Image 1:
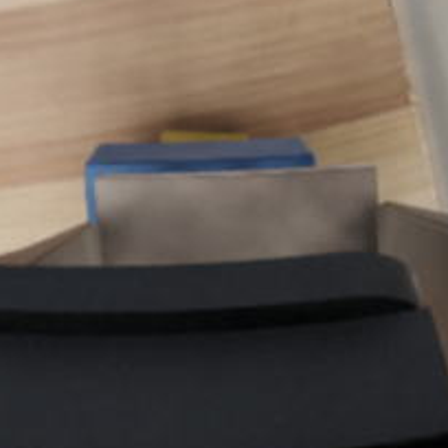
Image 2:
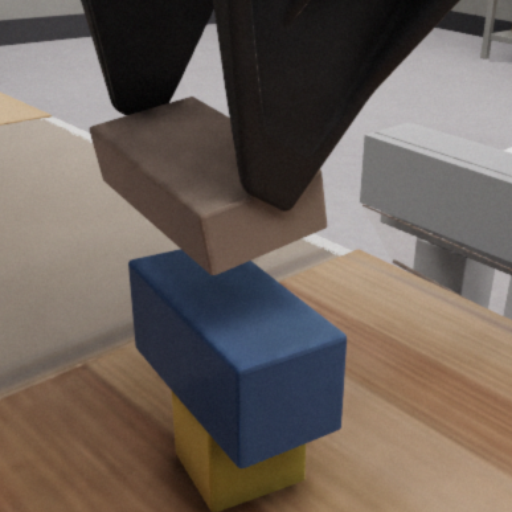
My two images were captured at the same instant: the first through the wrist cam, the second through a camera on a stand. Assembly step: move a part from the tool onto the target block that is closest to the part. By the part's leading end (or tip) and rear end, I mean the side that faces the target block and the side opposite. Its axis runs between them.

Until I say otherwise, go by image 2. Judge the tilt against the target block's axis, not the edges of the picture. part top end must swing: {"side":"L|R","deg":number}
{"side":"R","deg":9}

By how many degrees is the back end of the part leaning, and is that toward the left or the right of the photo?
9°, toward the left.

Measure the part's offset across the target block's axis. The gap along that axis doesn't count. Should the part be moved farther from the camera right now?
No

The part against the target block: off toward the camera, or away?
away

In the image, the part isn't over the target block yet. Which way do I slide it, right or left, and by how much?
Right, 4.8 mm

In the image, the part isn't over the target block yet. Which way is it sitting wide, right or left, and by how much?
Left, 4.8 mm

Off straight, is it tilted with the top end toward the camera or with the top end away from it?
Top toward

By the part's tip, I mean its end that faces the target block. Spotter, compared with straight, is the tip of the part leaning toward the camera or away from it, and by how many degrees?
Away from the camera, 5°

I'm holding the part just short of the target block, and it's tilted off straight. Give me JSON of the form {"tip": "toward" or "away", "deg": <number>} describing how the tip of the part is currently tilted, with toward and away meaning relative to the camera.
{"tip": "away", "deg": 5}
